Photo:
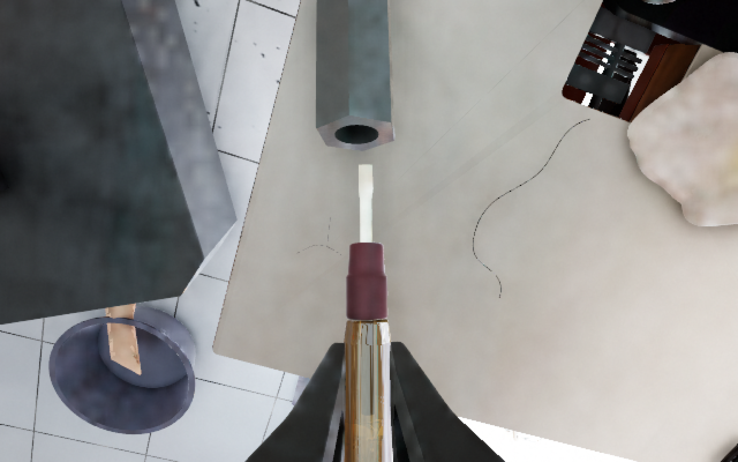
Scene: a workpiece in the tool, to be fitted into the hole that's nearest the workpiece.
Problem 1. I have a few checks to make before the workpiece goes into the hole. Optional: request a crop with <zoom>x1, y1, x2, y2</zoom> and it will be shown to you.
<zoom>250, 40, 510, 300</zoom>
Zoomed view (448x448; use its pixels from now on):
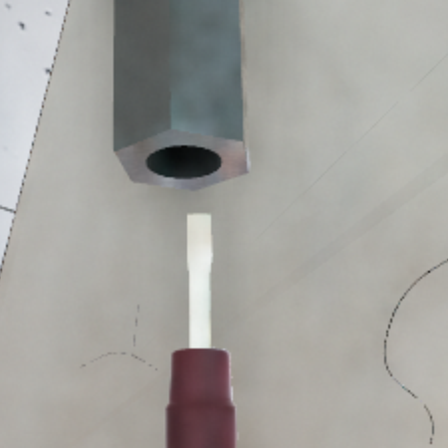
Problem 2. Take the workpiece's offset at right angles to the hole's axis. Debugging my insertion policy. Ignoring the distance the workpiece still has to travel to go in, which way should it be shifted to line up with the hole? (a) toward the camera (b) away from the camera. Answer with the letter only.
a
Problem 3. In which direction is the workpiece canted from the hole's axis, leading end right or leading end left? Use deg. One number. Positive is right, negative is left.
0
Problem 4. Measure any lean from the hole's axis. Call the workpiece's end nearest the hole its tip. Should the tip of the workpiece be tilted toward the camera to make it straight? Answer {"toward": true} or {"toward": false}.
{"toward": false}
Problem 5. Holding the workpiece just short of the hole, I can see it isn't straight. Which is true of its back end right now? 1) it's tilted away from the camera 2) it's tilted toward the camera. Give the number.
1
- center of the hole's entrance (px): (184, 163)
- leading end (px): (198, 214)
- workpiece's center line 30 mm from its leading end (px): (200, 401)
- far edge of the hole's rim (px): (184, 178)
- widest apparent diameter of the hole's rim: 77 px
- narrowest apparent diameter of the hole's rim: 33 px
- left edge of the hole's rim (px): (145, 163)
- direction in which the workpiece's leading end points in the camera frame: [-0.01, -0.99, 0.13]
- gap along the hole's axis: 0.76 cm
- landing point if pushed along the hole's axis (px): (198, 171)
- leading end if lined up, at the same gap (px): (184, 207)
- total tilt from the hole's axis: 5 degrees
